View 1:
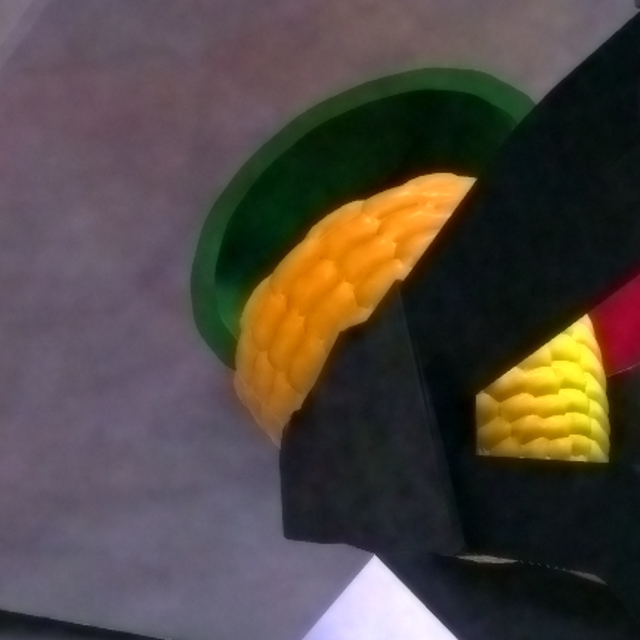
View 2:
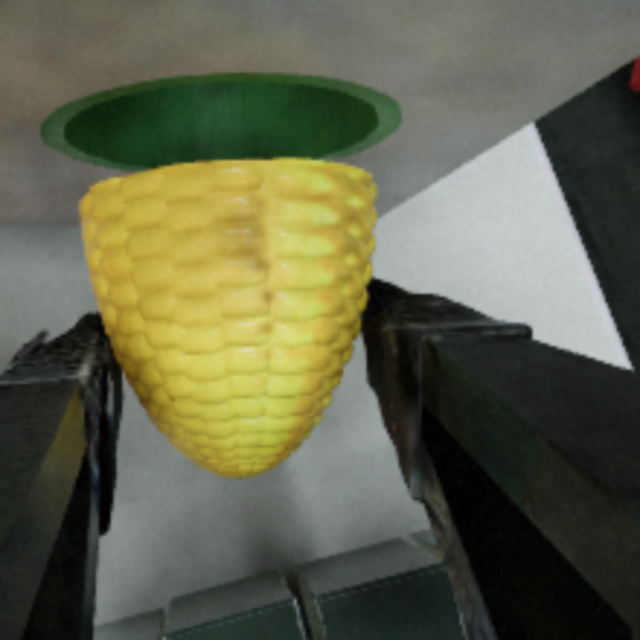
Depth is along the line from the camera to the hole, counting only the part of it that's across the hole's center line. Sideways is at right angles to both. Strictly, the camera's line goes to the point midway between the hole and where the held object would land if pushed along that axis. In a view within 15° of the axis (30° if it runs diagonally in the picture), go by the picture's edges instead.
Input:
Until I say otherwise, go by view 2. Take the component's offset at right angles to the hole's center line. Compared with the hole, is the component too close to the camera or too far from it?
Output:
Too far

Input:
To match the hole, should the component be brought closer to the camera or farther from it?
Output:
Closer
